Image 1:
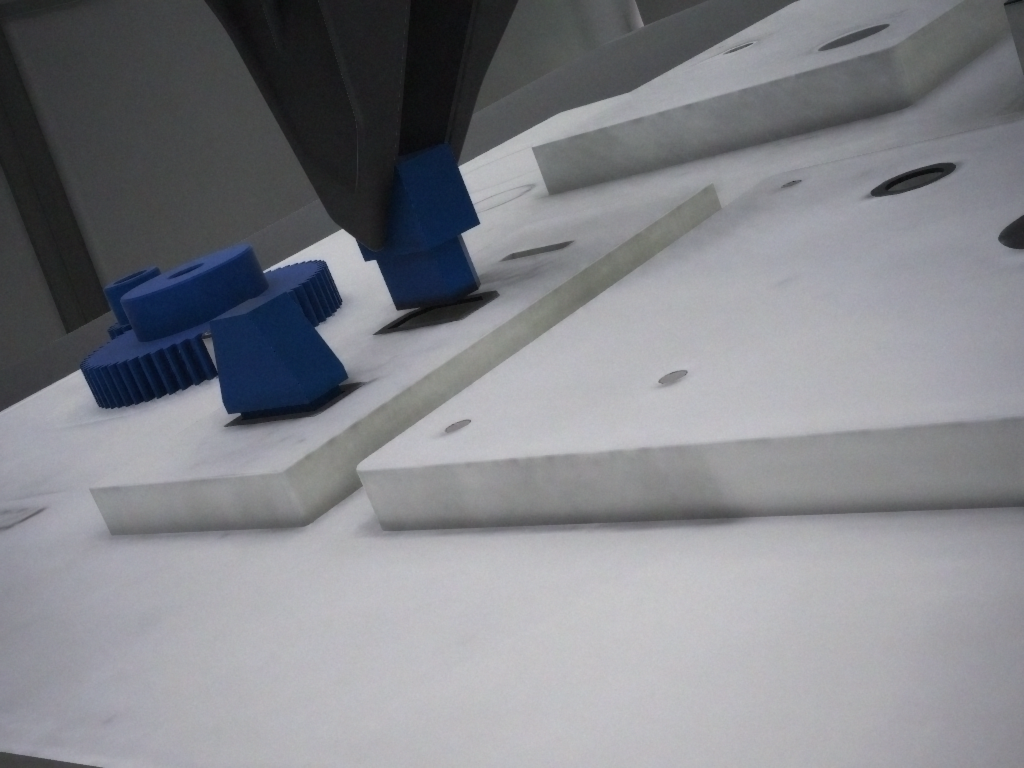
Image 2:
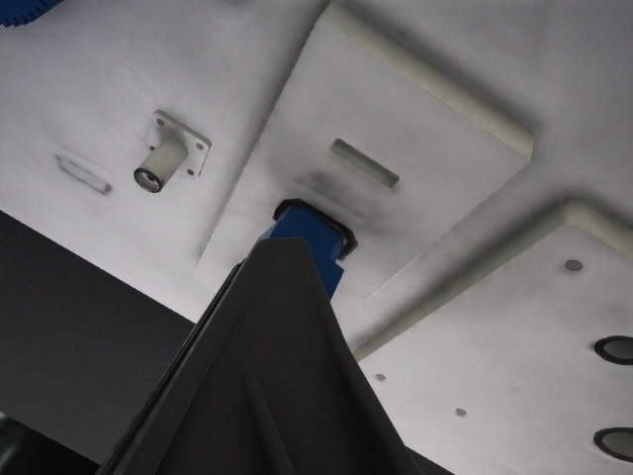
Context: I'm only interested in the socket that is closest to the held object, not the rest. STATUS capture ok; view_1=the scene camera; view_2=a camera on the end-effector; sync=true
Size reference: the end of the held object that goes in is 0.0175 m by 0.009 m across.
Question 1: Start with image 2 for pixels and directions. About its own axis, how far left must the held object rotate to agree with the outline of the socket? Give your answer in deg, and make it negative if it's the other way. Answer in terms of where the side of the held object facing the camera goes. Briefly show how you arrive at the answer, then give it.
Across its leading end, its midline runs from (290, 206) to (340, 246)
Matched to the socket, that would run from (287, 208) to (343, 244)
So it's rolled about 10° right
Answer: 10
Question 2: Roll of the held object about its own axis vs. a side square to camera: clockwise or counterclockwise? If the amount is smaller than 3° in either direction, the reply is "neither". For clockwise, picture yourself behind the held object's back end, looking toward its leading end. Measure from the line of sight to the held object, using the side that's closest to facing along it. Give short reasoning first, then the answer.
Across its leading end, its midline runs from (290, 206) to (340, 246)
Square to the camera, that would run from (286, 210) to (344, 242)
So it's rolled about 16° clockwise
Answer: clockwise
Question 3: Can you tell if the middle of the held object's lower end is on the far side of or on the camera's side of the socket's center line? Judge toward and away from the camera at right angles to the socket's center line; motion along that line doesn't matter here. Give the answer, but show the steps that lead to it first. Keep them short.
Image 2: leading end at (315, 226), socket at (316, 227)
Image 1: leading end at (443, 296), socket at (440, 311)
Let g be the gap along the axis, d the offset away from image 2's camera, and s the offset to the right in image 2
s ≈ -0.2 mm
In image 2 it looks -0.2 mm out along the axis: 0.78 g + 0.62 d = -0.2
In image 1 it looks 2.2 mm out along the axis: 0.98 g - 0.15 d - 0.12 s = 2.2
Solving: g = 1.8 mm, d = -2.6 mm
Answer: camera's side
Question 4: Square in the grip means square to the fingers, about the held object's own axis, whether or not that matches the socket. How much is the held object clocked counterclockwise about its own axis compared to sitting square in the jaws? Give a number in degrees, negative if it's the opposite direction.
-3
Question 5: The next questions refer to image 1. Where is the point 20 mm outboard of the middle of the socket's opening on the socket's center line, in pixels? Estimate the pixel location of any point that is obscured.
(396, 204)
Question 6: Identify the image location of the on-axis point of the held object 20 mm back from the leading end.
(400, 189)
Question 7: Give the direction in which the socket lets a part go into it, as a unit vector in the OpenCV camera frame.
[0.36, 0.90, 0.25]
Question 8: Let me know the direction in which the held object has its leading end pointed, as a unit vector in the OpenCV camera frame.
[0.36, 0.90, 0.23]
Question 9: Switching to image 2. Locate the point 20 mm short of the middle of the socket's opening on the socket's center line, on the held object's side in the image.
(286, 284)
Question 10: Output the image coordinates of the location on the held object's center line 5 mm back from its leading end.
(308, 239)
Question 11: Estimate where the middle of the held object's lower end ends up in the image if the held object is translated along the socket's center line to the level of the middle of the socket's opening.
(318, 221)
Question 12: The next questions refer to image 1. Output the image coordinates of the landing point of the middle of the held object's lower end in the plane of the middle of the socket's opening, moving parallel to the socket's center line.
(447, 306)
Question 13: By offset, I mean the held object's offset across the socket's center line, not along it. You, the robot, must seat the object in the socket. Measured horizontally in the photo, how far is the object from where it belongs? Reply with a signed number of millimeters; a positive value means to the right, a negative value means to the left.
+1.5 mm
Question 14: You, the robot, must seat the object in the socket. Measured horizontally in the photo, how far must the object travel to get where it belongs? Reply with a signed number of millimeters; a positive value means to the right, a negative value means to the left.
-1.5 mm
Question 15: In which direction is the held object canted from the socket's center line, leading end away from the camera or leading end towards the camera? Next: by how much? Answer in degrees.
towards, 1°
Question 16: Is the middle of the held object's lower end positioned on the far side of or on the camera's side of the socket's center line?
far side
